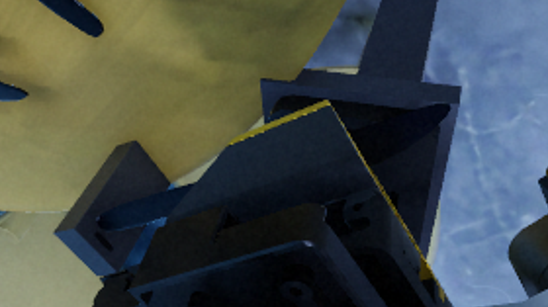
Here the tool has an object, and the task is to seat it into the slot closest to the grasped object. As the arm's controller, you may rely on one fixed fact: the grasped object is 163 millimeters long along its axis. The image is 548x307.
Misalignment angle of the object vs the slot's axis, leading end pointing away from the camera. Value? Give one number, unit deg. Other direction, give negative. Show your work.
Leading end at (100,224)
50 mm back along its center line: (184,200)
If it were straight, that would be at (182,208)
The difference has a component of 3.3 px further from the camera
At about 1.61 px/mm, that's 3.3 / 1.61 = 2.0 mm
Its tail end leans asin(2.0 / 50) = 2° that way, so its leading end points nearer to the camera
So: -2

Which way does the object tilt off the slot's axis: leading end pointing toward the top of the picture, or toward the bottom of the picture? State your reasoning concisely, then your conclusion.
Leading end at (100,224)
50 mm back along its center line: (184,200)
If it were straight, that would be at (182,208)
The difference has a component of 8.2 px toward the top of the picture
At about 2.43 px/mm, that's 8.2 / 2.43 = 3.4 mm
Its tail end leans asin(3.4 / 50) = 4° that way, so its leading end points toward the bottom of the picture
So: Down

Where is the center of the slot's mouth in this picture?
(103,241)

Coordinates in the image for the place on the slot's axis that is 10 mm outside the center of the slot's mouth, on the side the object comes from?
(119,238)

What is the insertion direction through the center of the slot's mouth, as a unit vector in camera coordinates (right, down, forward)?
[-0.83, 0.16, 0.53]

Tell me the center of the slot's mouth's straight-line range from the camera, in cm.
27.6 cm

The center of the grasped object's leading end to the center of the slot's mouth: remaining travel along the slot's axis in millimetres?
0.4 mm

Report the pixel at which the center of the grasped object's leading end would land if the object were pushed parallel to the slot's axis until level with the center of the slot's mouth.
(100,225)
